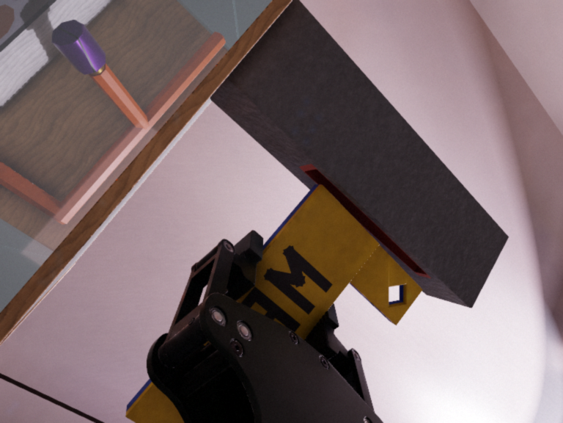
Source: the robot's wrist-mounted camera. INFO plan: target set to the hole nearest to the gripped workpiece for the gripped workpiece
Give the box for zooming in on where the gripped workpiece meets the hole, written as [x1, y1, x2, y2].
[200, 70, 500, 370]
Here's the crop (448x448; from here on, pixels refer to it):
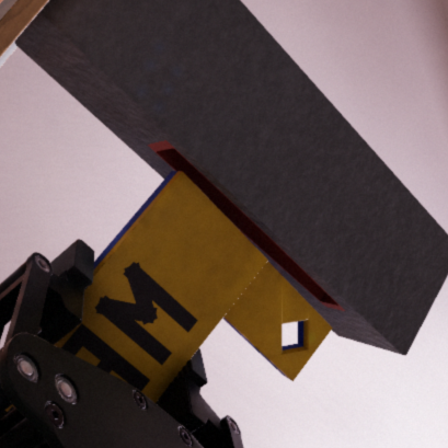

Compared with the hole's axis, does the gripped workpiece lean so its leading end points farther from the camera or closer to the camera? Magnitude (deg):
Closer, 3°

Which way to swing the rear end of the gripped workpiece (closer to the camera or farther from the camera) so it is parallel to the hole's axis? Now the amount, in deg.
Closer, 3°
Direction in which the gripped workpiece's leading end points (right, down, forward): [0.64, -0.75, 0.15]

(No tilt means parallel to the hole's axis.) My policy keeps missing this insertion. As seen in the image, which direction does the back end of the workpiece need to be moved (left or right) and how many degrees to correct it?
Right, 6 degrees
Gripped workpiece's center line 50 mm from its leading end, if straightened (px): (177, 381)
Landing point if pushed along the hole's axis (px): (265, 240)
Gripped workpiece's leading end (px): (257, 253)
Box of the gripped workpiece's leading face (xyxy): [172, 170, 332, 327]
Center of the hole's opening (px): (253, 232)
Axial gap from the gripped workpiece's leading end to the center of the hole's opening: 5.6 mm
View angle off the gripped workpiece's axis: 76°
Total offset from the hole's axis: 4.9 mm
